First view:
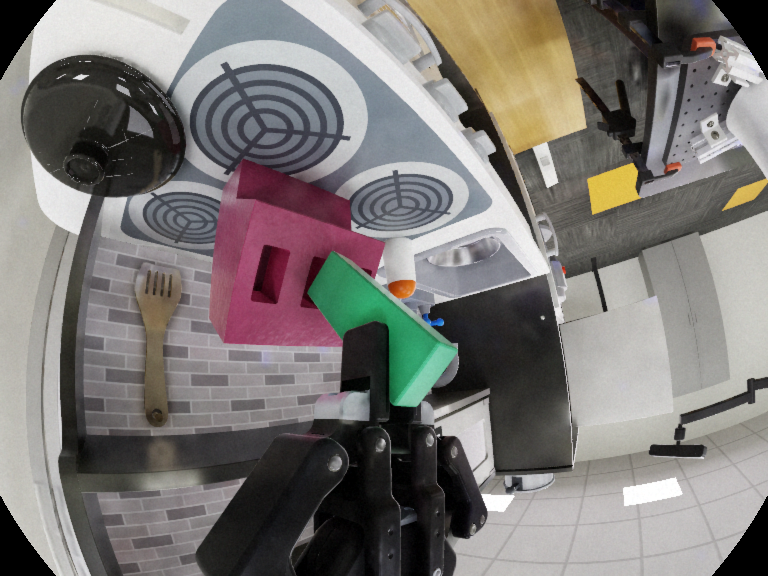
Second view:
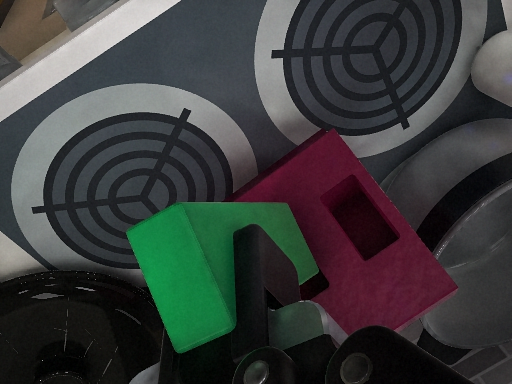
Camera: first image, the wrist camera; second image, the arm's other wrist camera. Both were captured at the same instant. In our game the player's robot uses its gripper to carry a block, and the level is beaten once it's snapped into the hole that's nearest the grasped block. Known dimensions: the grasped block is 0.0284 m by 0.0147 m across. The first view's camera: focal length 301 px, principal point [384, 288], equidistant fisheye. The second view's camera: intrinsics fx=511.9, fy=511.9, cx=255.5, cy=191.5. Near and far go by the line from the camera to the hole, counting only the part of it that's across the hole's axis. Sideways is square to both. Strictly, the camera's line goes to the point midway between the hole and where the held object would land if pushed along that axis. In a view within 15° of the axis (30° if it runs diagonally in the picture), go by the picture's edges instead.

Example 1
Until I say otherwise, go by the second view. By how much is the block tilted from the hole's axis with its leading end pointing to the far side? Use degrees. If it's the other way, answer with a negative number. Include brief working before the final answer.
Leading end at [286, 244]
50 mm back along its center line: [241, 258]
If it were straight, that would be at [239, 216]
The difference has a component of 20.0 px to the near side
At about 3.3 px/mm, that's 20.0 / 3.3 = 6.1 mm
Its back end leans asin(6.1 / 50) = 7° that way, so its leading end points to the far side
Final answer: +7
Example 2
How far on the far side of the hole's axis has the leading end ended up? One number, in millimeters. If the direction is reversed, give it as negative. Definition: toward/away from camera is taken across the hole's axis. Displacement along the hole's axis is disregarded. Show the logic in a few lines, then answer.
The second view: leading end at [286, 244], hole at [291, 264]
The first view: leading end at [328, 275], hole at [317, 283]
Let g be the gap along the axis, d the offset away from the second view's camera, and s the offset downward in the second view
s ≈ -5.6 mm
In the second view it looks 4.6 mm out along the axis: 0.28 g + 0.96 d + 0.05 s = 4.6
In the first view it looks 3.4 mm out along the axis: 0.58 g - 0.54 d - 0.61 s = 3.4
Solving: g = 3.7 mm, d = 4.0 mm
Final answer: +4.0
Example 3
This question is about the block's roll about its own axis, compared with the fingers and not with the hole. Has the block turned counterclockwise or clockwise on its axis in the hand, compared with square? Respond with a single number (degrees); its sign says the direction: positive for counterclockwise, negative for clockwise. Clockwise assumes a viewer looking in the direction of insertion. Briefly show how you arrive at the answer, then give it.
Across its leading end, its midline runs from [270, 209] to [303, 279]
Square in the fingers, that would run from [269, 210] to [303, 279]
So it's rolled about 1° clockwise
Final answer: -1
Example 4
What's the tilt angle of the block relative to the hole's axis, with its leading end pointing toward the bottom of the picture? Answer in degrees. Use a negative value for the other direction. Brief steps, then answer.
Leading end at [286, 244]
50 mm back along its center line: [241, 258]
If it were straight, that would be at [239, 216]
The difference has a component of 35.9 px toward the bottom of the picture
At about 3.6 px/mm, that's 35.9 / 3.6 = 10.0 mm
Its back end leans asin(10.0 / 50) = 12° that way, so its leading end points toward the top of the picture
Final answer: -12
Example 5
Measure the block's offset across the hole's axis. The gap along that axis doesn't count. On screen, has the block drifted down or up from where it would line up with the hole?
Up
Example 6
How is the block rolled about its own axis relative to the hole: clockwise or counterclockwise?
Clockwise
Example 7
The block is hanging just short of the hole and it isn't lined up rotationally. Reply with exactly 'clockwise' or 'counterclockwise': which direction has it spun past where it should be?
clockwise
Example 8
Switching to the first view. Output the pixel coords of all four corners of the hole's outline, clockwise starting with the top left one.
[313, 255], [335, 261], [322, 309], [299, 307]
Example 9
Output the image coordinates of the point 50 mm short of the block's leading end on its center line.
[372, 321]
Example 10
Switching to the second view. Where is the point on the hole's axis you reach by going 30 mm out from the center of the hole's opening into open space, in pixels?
[266, 252]
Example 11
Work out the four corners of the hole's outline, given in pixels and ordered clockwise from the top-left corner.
[253, 244], [287, 219], [331, 285], [294, 310]
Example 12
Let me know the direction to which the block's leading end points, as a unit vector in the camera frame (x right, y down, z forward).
[0.31, 0.02, 0.95]
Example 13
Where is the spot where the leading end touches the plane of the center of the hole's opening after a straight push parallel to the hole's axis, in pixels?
[289, 245]
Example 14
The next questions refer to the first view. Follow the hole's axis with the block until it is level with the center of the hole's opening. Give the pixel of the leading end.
[325, 274]
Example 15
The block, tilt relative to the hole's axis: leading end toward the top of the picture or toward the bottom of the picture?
Up
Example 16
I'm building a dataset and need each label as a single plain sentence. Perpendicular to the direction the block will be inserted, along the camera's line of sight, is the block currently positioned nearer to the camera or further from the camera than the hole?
It is positioned further from the camera.
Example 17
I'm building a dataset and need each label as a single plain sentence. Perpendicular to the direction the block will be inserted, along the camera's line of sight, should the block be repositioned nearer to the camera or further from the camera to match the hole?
It should be repositioned nearer to the camera.
